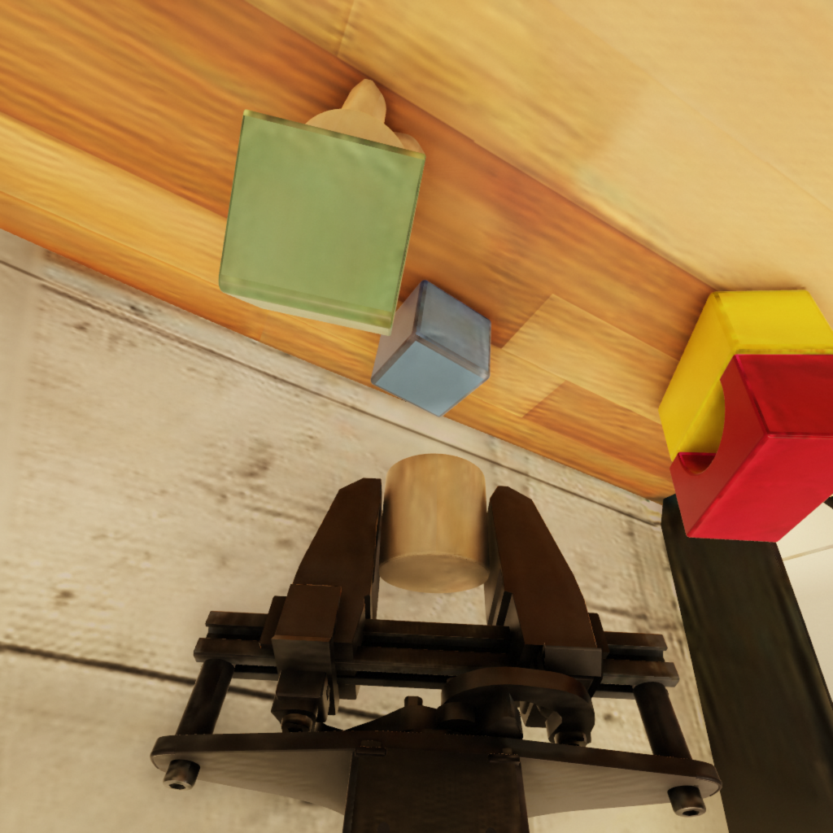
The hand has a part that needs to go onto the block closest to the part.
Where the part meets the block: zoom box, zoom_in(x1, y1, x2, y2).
zoom_in(290, 300, 640, 650)
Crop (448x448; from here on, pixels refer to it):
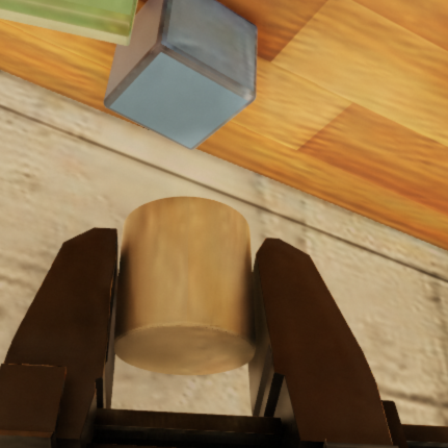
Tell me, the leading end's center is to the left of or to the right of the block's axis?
Right
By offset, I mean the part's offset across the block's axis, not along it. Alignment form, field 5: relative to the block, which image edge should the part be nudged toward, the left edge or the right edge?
Left edge
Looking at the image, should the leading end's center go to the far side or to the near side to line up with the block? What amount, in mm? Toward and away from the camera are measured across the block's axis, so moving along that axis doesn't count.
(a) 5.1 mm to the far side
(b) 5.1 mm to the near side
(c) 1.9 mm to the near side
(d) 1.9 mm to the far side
b
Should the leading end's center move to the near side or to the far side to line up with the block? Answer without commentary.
Near side
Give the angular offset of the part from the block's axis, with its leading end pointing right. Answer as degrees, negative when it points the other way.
-4
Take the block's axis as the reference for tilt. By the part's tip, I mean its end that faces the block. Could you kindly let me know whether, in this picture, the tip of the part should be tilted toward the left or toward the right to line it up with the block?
The tip should be tilted toward the right.
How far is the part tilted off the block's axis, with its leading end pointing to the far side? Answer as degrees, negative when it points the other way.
0
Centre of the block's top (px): (177, 103)
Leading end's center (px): (186, 229)
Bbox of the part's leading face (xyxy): [123, 194, 249, 259]
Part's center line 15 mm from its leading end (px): (184, 290)
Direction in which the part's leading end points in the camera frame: [0.04, -0.79, 0.61]
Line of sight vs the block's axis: 48°
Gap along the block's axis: 34.1 mm
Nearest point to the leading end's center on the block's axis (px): (162, 215)
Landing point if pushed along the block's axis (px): (197, 119)
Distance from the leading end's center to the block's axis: 7.6 mm
